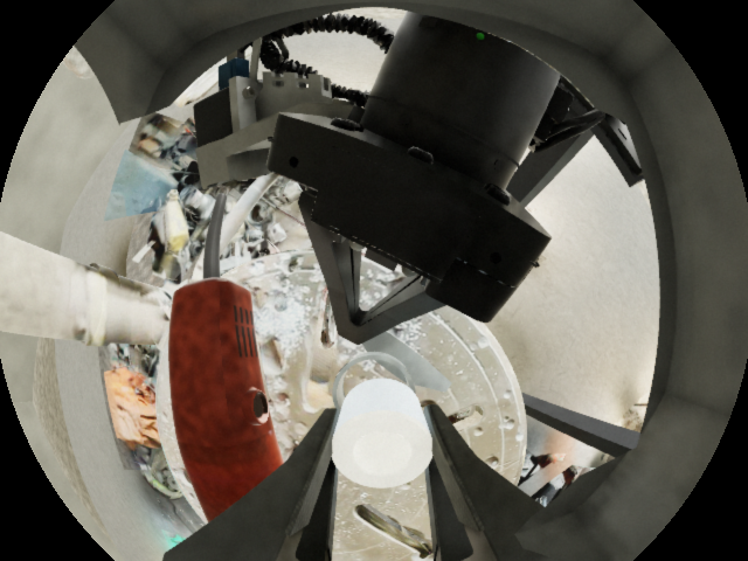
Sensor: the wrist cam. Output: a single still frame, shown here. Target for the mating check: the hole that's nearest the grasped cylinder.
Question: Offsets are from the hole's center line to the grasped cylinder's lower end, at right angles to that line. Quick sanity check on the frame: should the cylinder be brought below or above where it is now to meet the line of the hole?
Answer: Above
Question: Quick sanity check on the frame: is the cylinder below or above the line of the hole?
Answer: Below
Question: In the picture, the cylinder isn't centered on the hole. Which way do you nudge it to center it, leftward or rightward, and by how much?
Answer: Leftward, 3.7 mm
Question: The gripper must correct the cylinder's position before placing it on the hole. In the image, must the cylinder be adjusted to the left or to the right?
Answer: To the left
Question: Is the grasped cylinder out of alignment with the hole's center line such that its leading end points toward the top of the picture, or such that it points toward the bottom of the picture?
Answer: up
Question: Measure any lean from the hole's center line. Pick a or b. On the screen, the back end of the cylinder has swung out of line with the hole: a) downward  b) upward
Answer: a
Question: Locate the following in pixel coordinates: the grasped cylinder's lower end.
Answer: (381, 412)
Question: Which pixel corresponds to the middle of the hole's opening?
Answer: (373, 395)
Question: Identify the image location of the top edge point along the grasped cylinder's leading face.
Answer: (381, 377)
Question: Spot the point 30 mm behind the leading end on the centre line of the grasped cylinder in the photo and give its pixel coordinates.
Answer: (382, 451)
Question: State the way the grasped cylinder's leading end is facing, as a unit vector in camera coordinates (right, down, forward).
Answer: [0.01, 0.01, 1.00]
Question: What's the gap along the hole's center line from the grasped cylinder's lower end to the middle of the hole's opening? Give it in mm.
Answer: Unclear when looking along the axis: about 2 to 16 mm. A side view would help.
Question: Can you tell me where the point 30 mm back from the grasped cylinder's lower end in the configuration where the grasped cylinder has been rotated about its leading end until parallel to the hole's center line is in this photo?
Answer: (380, 437)
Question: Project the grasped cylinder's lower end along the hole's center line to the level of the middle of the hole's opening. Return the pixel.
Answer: (381, 407)
